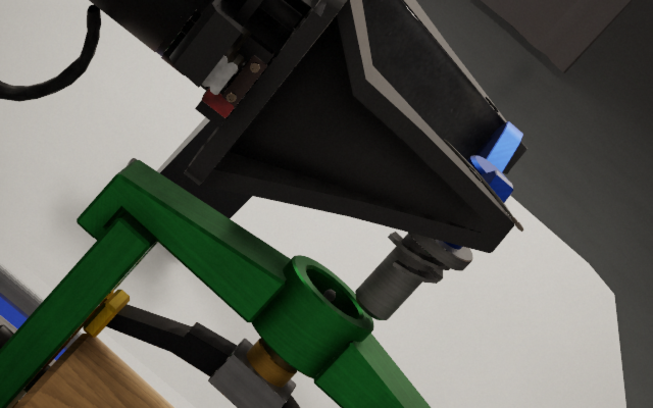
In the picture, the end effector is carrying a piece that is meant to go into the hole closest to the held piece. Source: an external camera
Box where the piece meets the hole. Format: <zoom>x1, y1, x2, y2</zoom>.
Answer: <zoom>280, 210, 460, 390</zoom>
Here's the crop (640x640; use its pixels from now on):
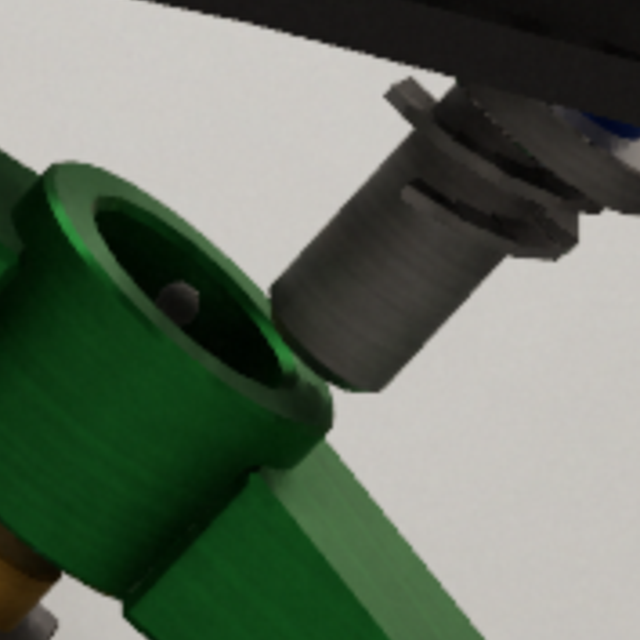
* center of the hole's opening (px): (194, 293)
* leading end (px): (314, 350)
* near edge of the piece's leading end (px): (299, 368)
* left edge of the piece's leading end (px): (258, 298)
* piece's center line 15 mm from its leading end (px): (440, 214)
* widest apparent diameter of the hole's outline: 256 px
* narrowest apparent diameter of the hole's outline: 70 px
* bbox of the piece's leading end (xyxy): [256, 296, 373, 405]
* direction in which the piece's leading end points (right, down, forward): [-0.64, 0.71, 0.28]
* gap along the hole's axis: 2.9 mm
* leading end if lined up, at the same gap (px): (219, 267)
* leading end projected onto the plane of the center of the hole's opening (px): (290, 376)
